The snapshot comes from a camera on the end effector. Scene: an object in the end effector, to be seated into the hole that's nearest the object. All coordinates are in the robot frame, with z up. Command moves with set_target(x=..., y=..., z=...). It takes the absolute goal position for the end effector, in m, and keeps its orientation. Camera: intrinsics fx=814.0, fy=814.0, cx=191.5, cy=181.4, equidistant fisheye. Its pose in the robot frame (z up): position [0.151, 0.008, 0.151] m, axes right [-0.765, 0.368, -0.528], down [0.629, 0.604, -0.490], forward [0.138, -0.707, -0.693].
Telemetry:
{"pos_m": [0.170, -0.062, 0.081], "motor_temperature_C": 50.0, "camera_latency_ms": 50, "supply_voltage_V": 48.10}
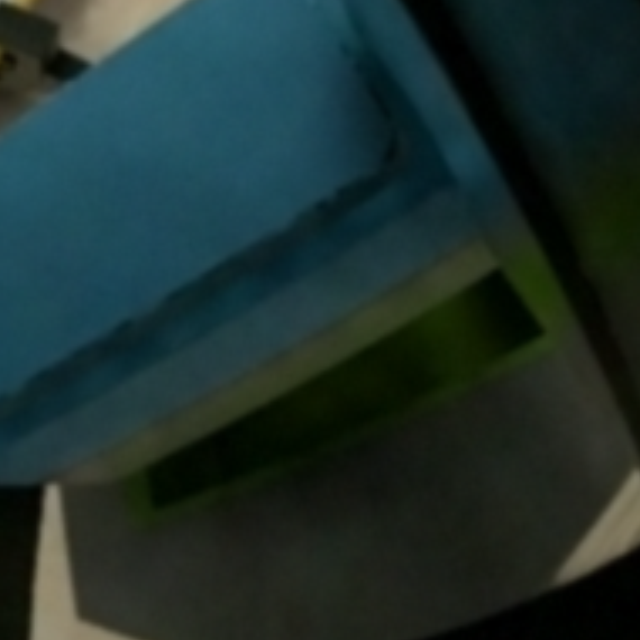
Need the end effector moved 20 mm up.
set_target(x=0.170, y=-0.062, z=0.101)
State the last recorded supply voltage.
48.10 V
